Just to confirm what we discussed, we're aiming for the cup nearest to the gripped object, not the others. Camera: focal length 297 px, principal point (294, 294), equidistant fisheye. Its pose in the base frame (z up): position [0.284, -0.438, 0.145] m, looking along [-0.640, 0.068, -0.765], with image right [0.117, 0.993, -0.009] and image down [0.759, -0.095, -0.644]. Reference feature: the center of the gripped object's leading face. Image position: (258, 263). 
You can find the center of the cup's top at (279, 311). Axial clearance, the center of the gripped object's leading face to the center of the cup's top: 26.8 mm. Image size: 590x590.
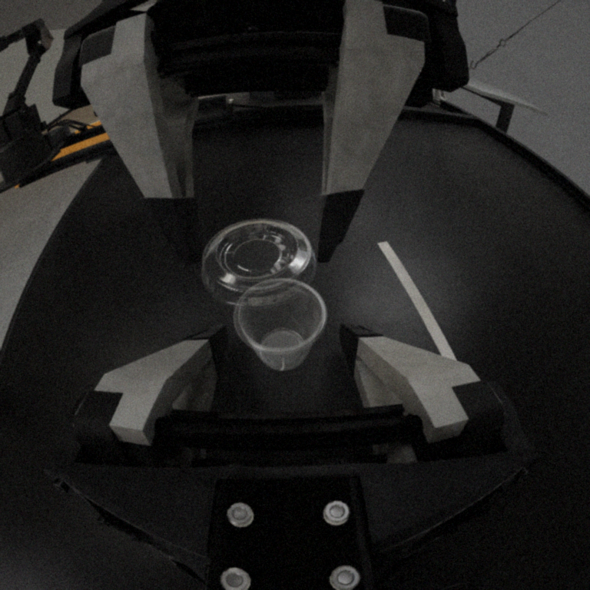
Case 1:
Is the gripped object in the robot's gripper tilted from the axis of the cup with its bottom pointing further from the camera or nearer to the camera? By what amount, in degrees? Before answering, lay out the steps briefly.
If it were straight, the gripped object would be seen about 47° from end-on
It's seen about 47° from end-on
Its rear end leans 47 - 47 = 0°
Final answer: 0 degrees

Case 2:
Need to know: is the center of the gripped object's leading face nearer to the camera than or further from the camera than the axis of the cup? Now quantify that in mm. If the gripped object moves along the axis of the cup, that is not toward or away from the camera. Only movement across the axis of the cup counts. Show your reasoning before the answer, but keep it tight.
Bottom at (258, 263), cup at (279, 311)
Gap along the axis ≈ 26.8 mm
Pushed straight on, it lands at (264, 303)
Its miss has a component of 9.5 px further from the camera
Scale that way ≈ 1.69 px/mm
Offset = 9.5 / 1.69 = 5.6 mm
Final answer: Further, 5.6 mm

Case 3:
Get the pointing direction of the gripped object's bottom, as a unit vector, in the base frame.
[0.00, -0.01, -1.00]

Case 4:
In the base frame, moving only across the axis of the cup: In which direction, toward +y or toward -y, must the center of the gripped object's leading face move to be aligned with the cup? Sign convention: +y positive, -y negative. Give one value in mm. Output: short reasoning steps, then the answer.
Move to the right ≈ 7.0 mm, along [-0.02, 1.00, 0.00]
Move further from the camera ≈ -5.6 mm, along [-1.00, -0.02, 0.00]
y: 7.0 × 1.0 + -5.6 × -0.02 = 7.1 mm
Final answer: +7.1

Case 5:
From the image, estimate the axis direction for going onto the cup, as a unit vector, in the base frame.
[0.00, 0.00, -1.00]

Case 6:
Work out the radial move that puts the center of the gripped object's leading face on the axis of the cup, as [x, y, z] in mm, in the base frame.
[5.5, 7.1, 0.0]
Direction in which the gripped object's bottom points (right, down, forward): [0.00, 0.65, 0.76]
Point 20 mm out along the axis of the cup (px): (277, 282)
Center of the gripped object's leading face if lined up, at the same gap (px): (276, 270)
